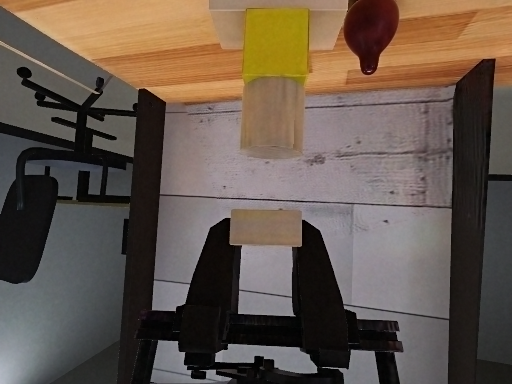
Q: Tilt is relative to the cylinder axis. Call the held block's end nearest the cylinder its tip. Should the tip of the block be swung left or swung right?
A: It should be swung right.

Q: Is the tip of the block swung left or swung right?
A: It's swung left.

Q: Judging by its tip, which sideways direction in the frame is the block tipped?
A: Left

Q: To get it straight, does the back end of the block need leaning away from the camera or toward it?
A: Away from the camera

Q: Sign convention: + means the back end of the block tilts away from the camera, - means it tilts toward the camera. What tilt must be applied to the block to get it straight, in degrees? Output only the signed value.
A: +9

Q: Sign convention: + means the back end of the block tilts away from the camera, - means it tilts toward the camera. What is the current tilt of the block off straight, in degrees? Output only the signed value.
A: -9
